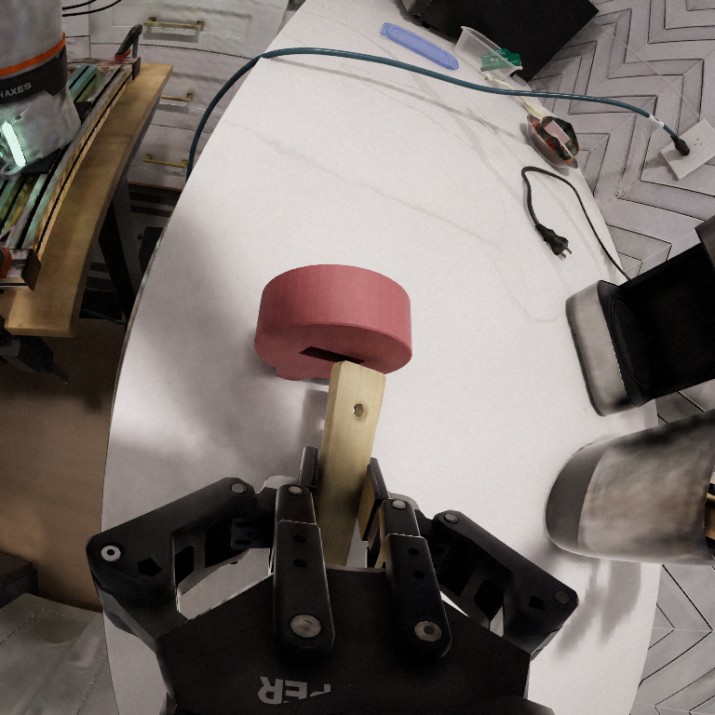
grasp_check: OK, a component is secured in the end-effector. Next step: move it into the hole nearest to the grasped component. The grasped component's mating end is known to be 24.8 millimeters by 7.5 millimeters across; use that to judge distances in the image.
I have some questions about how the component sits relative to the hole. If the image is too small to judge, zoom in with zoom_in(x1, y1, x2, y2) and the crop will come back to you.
zoom_in(250, 310, 500, 560)
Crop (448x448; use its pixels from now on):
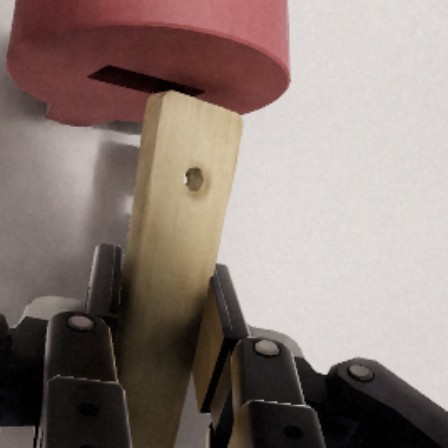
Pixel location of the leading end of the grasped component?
[197, 102]
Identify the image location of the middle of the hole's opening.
[147, 84]
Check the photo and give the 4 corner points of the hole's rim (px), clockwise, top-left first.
[85, 77], [107, 64], [207, 91], [182, 101]
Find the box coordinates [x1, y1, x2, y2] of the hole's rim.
[85, 64, 207, 101]
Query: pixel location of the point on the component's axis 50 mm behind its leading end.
[165, 305]
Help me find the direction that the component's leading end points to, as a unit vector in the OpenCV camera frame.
[0.15, -0.95, 0.27]
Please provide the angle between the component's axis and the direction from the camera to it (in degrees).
76°
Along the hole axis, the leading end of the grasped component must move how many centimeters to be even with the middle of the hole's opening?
0.3 cm
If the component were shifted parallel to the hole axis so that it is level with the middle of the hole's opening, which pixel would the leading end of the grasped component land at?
[198, 89]
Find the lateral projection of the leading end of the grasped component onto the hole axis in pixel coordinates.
[146, 97]
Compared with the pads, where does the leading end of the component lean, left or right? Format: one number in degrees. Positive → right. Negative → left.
-1
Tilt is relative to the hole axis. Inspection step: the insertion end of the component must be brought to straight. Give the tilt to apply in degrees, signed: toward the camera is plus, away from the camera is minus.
-4°
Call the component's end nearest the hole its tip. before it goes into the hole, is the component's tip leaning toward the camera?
yes
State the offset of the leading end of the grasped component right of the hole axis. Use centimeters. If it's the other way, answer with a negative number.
1.2
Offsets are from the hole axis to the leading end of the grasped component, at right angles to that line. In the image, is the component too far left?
No
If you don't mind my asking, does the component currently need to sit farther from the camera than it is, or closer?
closer
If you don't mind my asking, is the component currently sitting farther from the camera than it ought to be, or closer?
farther
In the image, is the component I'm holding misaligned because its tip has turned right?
Yes
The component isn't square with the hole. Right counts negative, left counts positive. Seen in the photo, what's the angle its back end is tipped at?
7°
